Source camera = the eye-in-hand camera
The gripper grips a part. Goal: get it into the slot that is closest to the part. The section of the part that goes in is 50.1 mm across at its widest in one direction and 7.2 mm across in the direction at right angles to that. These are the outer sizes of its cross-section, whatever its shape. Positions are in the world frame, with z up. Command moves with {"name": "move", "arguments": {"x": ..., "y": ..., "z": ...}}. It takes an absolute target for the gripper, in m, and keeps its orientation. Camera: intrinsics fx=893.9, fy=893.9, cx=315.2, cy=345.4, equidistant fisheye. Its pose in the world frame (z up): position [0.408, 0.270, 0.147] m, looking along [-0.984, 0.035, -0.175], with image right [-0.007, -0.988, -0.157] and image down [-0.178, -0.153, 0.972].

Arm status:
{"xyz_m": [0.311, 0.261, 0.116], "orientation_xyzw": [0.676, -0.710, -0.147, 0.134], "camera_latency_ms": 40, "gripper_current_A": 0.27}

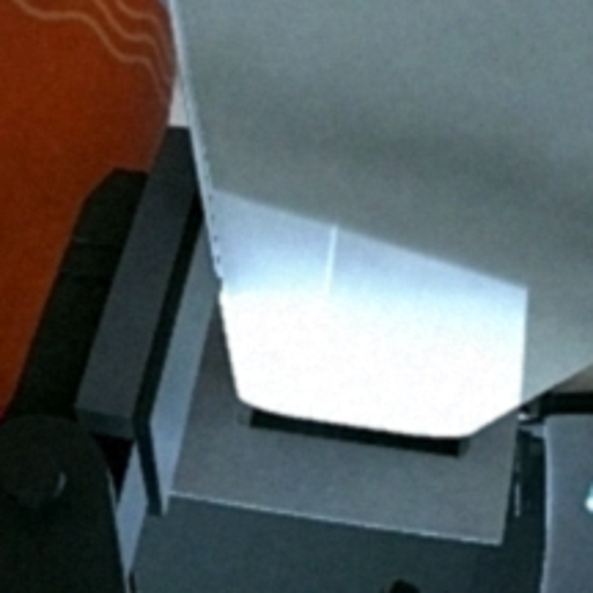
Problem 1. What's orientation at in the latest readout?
[0.676, -0.710, -0.147, 0.134]
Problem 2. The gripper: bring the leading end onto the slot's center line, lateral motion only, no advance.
{"name": "move", "arguments": {"x": 0.311, "y": 0.261, "z": 0.118}}
